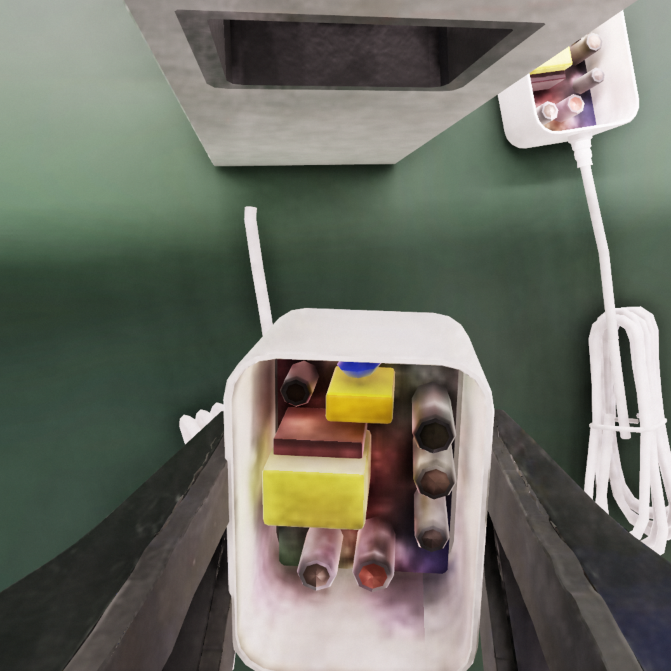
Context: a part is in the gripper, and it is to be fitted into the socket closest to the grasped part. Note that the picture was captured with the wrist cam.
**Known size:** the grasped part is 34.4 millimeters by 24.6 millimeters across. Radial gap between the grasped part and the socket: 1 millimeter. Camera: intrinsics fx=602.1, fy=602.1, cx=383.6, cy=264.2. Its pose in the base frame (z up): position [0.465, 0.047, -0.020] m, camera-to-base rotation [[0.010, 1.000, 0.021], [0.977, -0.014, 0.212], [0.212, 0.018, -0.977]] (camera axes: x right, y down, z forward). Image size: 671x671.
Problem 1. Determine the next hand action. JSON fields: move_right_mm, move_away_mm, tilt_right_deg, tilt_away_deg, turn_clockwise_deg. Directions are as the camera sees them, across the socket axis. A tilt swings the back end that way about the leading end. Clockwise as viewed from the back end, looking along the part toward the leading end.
{"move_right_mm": -0.3, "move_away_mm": -1.9, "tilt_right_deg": 4, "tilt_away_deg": -10, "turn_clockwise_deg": 14}
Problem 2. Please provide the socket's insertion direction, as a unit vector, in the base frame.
[-1.00, -0.03, 0.00]
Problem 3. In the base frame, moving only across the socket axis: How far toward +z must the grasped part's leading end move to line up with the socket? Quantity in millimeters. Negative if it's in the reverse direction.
1.8
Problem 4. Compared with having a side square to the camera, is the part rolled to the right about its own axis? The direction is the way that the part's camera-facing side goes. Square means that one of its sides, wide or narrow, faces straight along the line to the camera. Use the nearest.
No
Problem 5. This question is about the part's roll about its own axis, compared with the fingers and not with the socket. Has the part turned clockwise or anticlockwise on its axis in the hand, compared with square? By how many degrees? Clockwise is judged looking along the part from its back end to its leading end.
Anticlockwise, 3.3°
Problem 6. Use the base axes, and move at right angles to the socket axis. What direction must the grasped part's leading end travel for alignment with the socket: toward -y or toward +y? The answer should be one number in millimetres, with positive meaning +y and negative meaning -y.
-0.7
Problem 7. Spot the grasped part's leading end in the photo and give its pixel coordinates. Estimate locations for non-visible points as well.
[365, 325]
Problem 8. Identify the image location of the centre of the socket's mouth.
[351, 60]
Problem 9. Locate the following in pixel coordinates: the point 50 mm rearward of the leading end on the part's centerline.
[358, 625]
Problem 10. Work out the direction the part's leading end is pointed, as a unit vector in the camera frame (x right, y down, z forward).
[0.03, -0.98, -0.20]
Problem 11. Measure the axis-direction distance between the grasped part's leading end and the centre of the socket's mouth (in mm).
37.1 mm
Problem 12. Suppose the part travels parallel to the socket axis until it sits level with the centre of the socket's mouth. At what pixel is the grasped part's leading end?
[354, 64]
